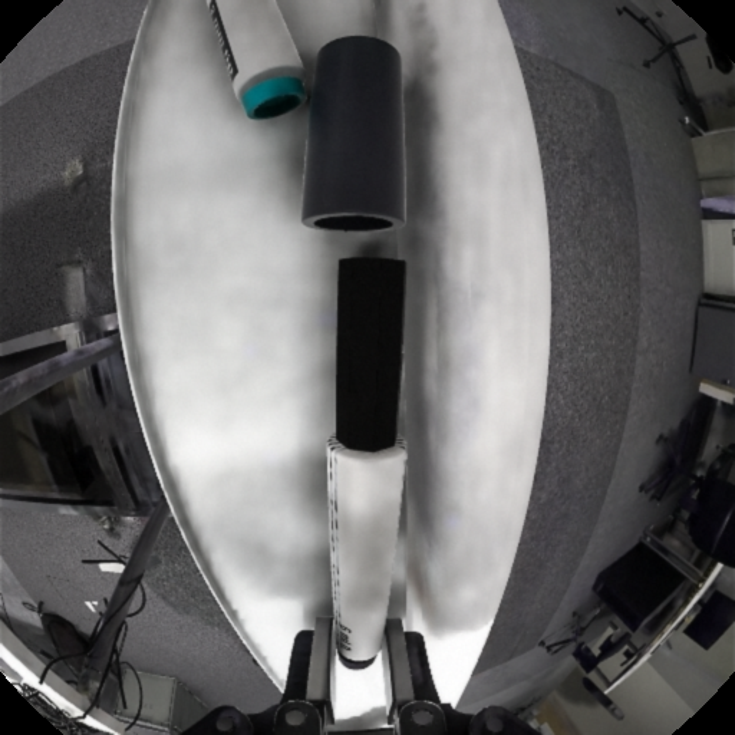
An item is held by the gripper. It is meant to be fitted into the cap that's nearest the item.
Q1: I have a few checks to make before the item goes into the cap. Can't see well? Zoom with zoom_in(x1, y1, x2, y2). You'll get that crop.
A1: zoom_in(190, 170, 480, 460)
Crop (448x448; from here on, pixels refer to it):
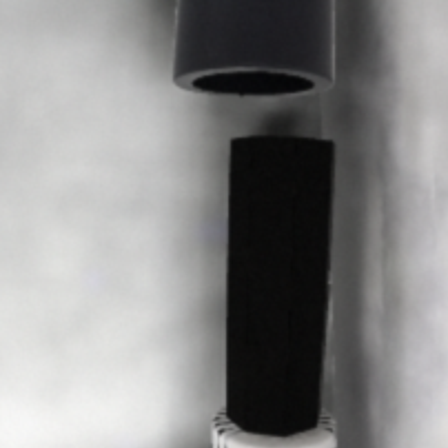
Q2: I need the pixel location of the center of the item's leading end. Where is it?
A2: [284, 141]
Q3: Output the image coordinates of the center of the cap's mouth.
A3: [253, 81]
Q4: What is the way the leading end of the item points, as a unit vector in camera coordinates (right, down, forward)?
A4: [0.03, -0.97, -0.23]
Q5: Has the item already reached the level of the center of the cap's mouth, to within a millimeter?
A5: no
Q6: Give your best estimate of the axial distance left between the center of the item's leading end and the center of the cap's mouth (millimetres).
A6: 7.4 mm
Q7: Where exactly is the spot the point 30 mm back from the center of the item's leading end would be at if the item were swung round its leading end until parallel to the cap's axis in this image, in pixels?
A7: [279, 363]
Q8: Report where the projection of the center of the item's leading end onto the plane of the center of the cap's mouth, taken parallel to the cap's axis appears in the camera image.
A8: [285, 85]
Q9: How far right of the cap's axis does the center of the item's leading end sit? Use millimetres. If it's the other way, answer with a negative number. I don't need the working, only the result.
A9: 4.0
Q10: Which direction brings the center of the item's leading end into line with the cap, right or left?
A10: left
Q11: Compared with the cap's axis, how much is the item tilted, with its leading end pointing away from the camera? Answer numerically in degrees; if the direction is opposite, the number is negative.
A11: 0.5
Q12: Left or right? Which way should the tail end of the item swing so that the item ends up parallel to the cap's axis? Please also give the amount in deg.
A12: right, 0.8 deg
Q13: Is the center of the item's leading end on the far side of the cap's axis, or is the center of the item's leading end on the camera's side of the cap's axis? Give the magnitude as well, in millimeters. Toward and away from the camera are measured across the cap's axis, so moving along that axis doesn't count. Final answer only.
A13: far side, 2.3 mm
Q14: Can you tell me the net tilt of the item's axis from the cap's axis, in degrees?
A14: 0.9 deg
